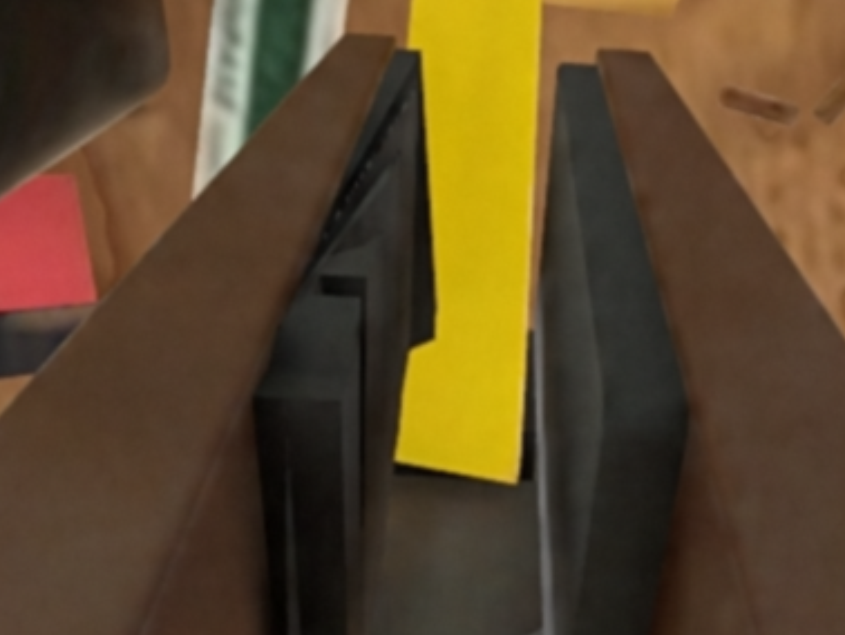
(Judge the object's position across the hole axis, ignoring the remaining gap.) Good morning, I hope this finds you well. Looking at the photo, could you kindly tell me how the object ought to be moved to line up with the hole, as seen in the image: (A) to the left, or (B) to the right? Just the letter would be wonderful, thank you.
B
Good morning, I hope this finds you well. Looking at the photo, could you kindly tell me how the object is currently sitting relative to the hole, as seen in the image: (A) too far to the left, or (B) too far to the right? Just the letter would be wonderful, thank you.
A
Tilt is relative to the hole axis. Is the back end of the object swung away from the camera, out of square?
Yes
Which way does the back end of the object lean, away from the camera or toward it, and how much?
Away from the camera, 11 degrees.
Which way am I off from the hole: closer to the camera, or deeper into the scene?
Closer to the camera.
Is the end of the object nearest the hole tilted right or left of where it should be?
left
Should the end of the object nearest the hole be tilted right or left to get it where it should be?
right
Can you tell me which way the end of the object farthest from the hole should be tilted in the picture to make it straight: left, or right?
Left
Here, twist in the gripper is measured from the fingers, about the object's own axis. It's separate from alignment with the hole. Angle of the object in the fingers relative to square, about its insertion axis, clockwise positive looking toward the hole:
+7°
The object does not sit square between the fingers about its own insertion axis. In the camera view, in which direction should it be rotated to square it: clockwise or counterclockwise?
Counterclockwise
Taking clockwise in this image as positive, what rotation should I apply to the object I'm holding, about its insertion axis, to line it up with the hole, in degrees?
-6°
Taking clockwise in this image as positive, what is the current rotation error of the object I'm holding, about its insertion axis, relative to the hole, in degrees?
+6°
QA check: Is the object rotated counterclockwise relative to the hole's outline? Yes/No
No
